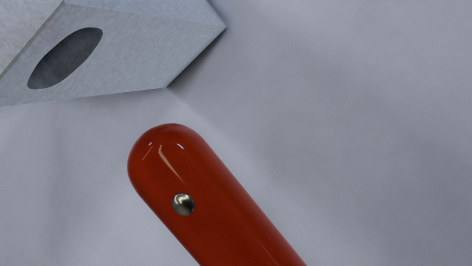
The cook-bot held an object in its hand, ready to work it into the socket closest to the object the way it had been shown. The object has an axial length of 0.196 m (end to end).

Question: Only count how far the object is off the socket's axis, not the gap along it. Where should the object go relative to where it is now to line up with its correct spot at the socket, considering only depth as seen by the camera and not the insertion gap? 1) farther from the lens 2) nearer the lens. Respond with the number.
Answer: 1
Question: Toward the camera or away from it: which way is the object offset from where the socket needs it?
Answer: Toward
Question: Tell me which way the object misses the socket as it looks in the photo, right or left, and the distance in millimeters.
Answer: Right, 3.1 millimeters
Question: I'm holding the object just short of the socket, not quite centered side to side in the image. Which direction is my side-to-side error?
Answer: Rightward.
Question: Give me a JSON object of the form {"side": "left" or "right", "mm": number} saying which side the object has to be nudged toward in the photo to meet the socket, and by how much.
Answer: {"side": "left", "mm": 3.1}
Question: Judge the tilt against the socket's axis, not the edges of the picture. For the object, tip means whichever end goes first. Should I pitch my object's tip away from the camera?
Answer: Yes.
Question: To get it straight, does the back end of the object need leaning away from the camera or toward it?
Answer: Toward the camera
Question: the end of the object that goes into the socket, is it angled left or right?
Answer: left
